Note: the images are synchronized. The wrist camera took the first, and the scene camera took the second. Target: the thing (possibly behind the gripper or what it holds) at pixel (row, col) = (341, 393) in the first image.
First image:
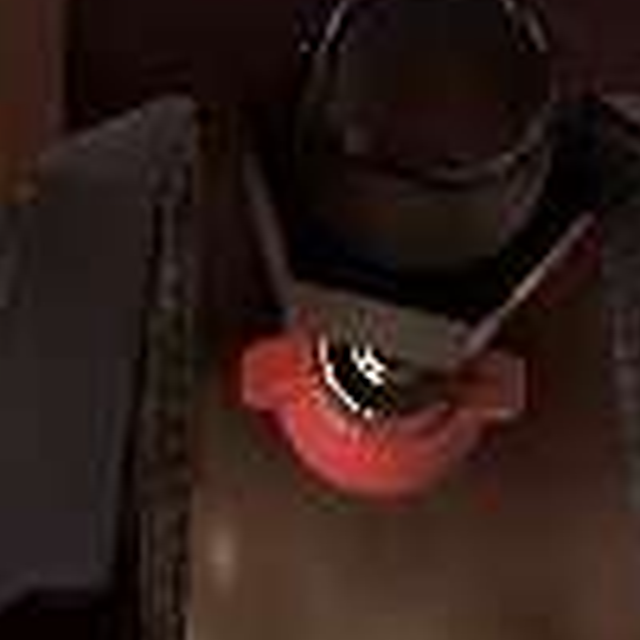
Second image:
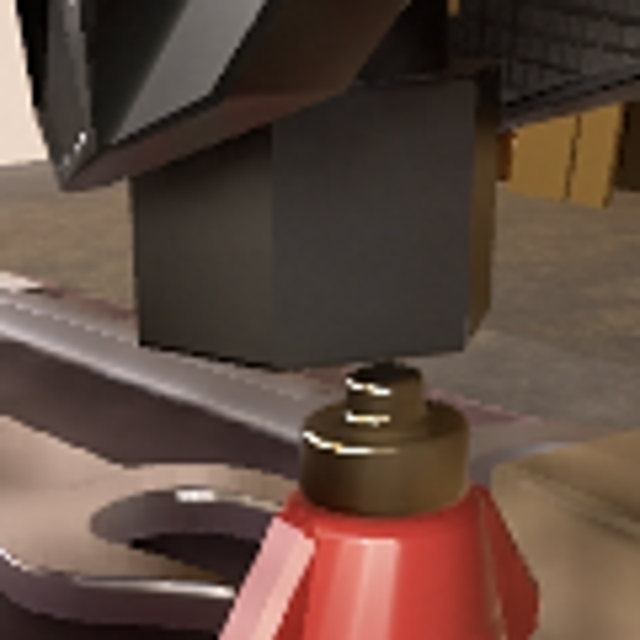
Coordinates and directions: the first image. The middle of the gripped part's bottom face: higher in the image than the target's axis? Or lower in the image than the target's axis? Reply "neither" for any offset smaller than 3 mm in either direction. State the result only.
higher
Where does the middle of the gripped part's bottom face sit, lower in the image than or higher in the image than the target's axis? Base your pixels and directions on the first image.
higher
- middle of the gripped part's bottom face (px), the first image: (400, 216)
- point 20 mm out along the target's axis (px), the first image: (411, 282)
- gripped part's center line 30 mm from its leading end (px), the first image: (441, 71)
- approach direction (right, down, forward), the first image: [0.06, 0.39, 0.92]
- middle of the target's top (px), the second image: (384, 370)
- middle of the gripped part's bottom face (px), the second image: (317, 330)
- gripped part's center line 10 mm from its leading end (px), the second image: (317, 173)
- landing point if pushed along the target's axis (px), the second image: (317, 339)
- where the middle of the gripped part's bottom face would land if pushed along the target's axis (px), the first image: (399, 218)
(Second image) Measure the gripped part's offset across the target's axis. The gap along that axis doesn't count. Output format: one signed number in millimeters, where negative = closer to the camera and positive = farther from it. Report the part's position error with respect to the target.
8.4
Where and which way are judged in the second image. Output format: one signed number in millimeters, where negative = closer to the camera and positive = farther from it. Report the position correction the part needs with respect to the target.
-8.4
